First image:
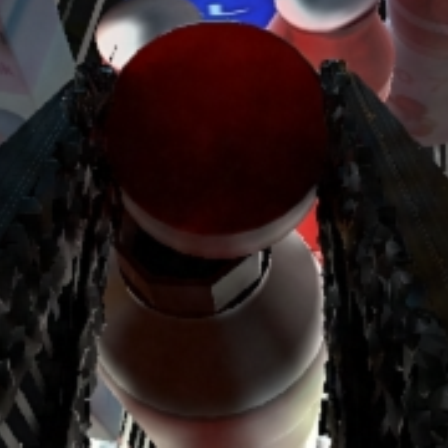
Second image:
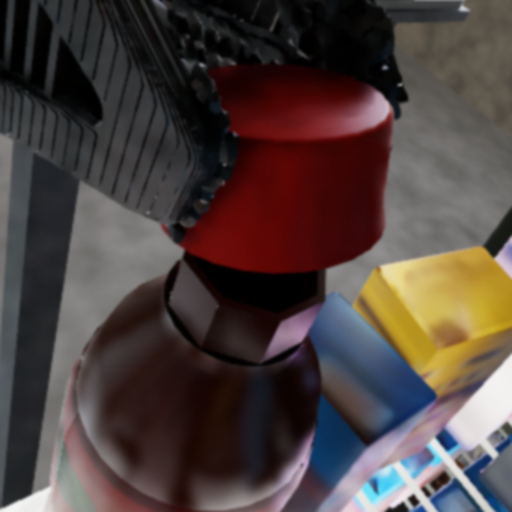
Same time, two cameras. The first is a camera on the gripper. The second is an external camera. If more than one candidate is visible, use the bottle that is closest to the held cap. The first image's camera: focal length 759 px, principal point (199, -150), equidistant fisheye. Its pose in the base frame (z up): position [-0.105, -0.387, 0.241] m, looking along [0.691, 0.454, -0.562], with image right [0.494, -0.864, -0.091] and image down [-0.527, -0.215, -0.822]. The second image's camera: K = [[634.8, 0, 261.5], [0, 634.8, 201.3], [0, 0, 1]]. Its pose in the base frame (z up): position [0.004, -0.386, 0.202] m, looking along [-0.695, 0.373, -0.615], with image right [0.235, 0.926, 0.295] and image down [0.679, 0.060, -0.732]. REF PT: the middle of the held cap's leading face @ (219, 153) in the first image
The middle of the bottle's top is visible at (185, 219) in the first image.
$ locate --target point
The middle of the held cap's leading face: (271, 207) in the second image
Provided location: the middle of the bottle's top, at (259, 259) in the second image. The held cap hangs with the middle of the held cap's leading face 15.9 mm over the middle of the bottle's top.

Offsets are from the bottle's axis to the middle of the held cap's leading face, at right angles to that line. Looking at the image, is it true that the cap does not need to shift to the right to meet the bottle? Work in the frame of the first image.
Yes
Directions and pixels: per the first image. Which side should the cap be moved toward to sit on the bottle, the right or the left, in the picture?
left
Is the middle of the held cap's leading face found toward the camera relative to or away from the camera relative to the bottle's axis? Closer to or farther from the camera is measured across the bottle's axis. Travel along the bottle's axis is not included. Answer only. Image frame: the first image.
away
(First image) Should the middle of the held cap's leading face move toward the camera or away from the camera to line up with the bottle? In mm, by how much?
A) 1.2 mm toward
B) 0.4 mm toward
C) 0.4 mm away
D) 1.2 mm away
A
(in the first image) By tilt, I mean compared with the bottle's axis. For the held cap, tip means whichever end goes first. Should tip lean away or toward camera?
toward
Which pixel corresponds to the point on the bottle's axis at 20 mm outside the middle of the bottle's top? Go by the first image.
(170, 152)
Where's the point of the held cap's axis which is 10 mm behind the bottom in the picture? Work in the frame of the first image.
(218, 134)
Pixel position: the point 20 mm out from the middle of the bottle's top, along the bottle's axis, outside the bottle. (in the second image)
(301, 163)
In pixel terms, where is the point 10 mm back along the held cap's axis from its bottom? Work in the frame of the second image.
(275, 140)
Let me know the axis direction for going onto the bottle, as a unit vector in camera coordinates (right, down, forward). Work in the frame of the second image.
[-0.30, 0.73, 0.61]
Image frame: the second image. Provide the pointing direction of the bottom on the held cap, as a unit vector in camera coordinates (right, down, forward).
[-0.04, 0.88, 0.48]
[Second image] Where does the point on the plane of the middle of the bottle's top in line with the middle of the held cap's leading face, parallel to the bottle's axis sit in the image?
(239, 283)
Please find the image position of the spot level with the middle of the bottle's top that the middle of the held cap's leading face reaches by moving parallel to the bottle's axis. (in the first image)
(226, 205)
